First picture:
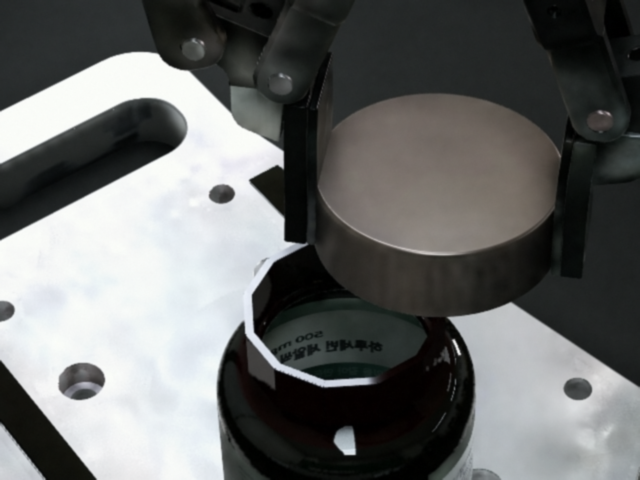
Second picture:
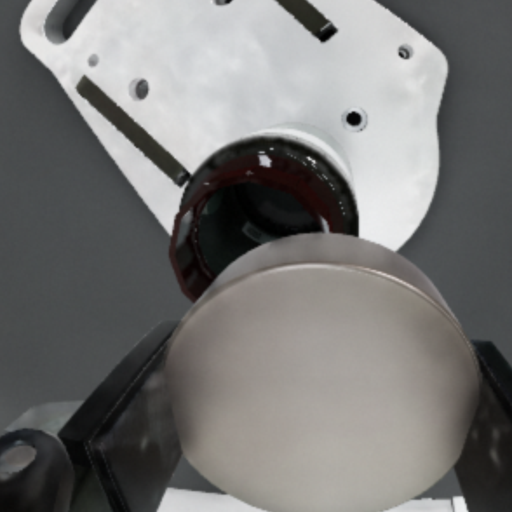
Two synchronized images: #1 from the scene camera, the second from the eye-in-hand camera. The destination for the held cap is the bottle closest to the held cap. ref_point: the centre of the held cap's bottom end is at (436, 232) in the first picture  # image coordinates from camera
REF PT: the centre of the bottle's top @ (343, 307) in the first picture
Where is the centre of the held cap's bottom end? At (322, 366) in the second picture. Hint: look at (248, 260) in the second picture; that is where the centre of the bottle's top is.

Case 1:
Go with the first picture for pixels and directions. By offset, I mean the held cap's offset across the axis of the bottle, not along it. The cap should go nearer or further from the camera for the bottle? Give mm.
Further, 9.6 mm.
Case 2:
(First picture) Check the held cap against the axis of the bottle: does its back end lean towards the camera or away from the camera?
away
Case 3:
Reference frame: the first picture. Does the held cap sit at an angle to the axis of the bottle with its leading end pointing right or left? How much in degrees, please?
1° left
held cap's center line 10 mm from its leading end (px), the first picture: (437, 198)
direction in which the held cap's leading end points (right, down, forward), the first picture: [0.00, 0.75, 0.67]
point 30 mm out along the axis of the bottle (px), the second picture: (219, 316)
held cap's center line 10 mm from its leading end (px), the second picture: (320, 396)
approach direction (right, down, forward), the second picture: [0.05, -0.53, 0.85]
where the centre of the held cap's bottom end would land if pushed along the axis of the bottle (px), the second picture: (328, 284)
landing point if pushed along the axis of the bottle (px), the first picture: (434, 338)
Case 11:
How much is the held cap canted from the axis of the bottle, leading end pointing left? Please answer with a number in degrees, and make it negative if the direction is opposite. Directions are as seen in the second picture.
-1
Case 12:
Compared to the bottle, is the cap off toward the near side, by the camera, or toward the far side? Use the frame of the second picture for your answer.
Toward the far side, 0.6 mm.
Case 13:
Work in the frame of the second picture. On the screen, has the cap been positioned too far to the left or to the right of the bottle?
It has been positioned too far to the right.
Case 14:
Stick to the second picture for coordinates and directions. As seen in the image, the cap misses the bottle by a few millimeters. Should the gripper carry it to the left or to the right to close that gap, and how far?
To the left, 23.2 mm
